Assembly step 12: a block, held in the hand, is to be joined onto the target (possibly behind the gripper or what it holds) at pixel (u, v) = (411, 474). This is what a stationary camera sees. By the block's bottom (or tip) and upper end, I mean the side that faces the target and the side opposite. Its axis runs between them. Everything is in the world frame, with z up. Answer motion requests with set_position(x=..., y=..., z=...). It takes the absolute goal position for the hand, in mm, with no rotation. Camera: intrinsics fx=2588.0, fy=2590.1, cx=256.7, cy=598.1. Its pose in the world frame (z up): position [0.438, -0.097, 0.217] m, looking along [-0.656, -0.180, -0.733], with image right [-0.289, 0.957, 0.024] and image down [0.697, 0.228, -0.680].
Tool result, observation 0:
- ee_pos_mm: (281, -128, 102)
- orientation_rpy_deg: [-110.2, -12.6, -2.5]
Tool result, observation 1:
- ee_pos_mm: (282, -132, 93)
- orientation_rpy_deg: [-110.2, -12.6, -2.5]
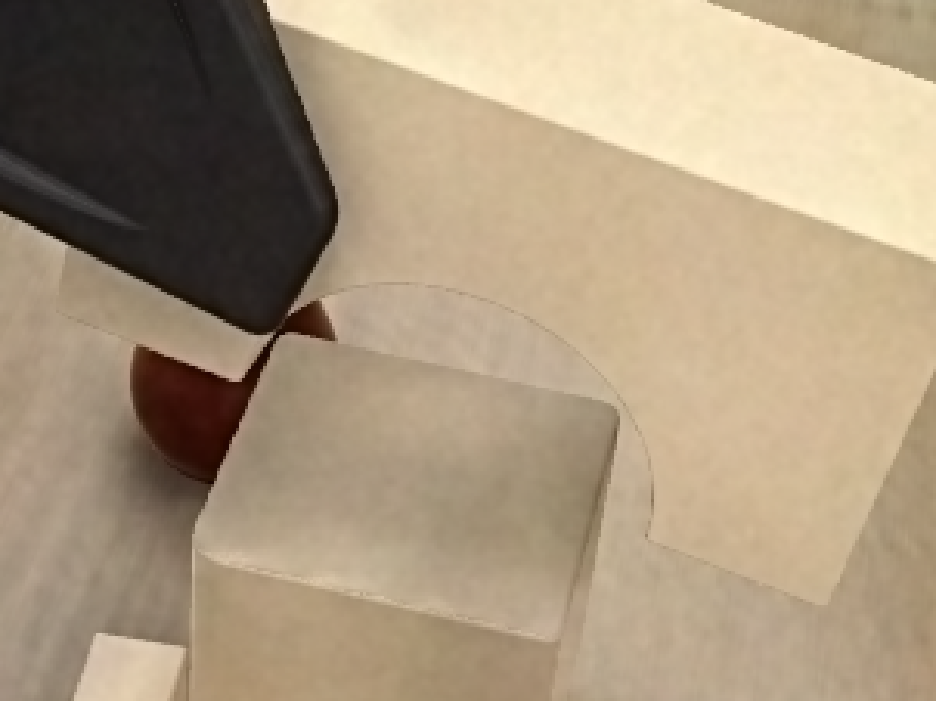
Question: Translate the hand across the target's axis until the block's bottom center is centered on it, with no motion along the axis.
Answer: set_position(x=284, y=-136, z=93)
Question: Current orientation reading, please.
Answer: [-110.2, -12.6, -2.5]
